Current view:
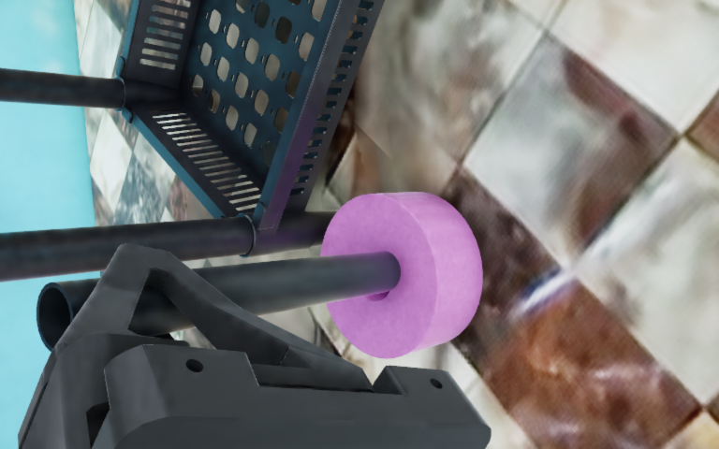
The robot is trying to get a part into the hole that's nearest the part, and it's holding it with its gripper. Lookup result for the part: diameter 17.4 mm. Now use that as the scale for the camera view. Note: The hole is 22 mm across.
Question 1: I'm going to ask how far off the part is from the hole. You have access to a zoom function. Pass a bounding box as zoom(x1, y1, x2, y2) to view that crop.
zoom(260, 160, 470, 370)
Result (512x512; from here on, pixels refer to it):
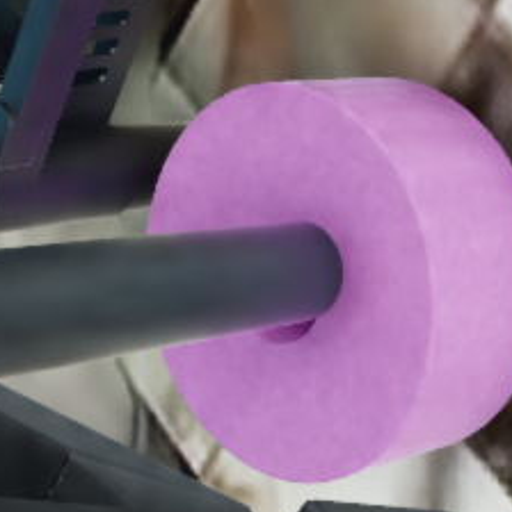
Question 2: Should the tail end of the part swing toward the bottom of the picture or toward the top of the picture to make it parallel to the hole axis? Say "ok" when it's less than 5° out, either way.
ok
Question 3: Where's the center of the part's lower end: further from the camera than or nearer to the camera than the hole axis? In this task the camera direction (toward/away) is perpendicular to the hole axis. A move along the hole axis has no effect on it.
nearer
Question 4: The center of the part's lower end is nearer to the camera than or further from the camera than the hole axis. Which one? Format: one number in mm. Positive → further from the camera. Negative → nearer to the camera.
-10
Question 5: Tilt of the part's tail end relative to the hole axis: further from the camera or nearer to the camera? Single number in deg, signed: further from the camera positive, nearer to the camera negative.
-9
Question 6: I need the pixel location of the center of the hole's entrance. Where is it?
(276, 283)
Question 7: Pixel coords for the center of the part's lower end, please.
(300, 270)
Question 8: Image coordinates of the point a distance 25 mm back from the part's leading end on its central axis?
(212, 282)
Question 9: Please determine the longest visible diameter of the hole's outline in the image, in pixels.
123
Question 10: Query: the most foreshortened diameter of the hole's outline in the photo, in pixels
87
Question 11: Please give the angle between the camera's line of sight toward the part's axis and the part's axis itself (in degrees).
35
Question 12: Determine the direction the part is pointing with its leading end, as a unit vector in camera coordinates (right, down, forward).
[0.60, -0.02, 0.80]
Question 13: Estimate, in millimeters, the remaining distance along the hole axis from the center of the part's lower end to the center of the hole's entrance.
4 mm
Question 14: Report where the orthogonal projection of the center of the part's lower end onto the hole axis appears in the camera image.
(260, 286)
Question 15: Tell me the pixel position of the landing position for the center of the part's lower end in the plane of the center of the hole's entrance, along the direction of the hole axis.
(316, 267)
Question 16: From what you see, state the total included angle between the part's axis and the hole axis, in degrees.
9
